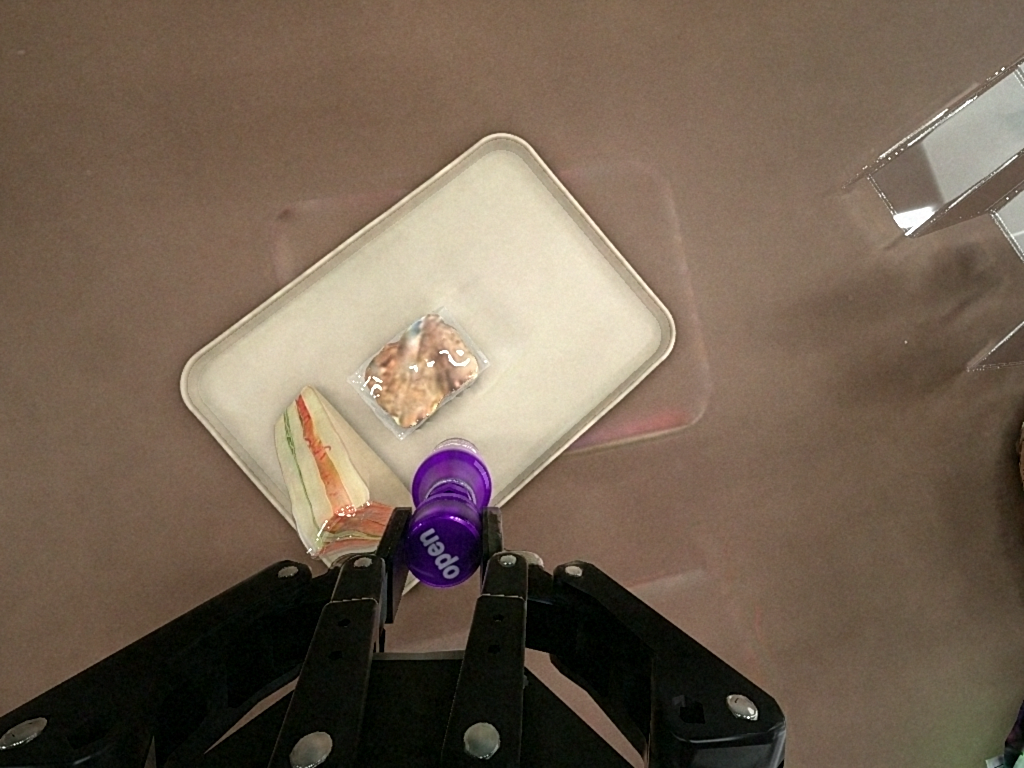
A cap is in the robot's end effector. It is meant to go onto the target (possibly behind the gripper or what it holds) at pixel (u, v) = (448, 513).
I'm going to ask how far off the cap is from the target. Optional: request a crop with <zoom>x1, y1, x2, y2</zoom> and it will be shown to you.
<zoom>360, 440, 530, 610</zoom>
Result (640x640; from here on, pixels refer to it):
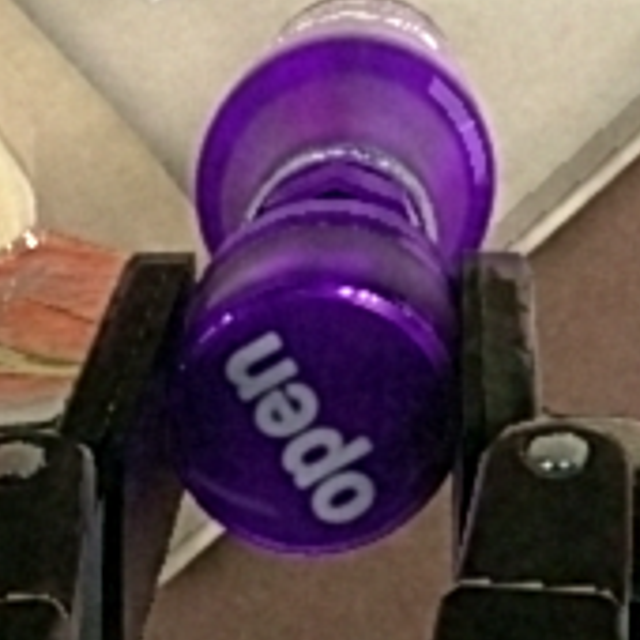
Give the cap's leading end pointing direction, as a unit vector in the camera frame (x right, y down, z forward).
[-0.07, -0.13, 0.99]
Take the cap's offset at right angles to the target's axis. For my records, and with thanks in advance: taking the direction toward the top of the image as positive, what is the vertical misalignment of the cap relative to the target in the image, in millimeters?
+2 mm
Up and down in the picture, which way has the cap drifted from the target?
Up
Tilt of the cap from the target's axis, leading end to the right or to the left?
right
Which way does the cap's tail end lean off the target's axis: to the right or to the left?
left
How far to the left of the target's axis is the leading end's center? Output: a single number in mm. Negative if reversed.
0
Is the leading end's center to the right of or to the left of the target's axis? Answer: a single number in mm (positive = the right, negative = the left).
0
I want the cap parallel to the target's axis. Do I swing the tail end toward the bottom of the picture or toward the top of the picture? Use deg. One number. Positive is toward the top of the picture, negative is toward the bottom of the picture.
11
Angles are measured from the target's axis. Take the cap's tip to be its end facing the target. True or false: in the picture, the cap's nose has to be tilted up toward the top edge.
False
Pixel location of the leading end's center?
x=329, y=334
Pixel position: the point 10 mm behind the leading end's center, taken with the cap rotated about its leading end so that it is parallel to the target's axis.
x=325, y=362
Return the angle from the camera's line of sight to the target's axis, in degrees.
13
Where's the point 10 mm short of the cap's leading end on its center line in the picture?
x=320, y=383
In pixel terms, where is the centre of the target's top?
x=335, y=275
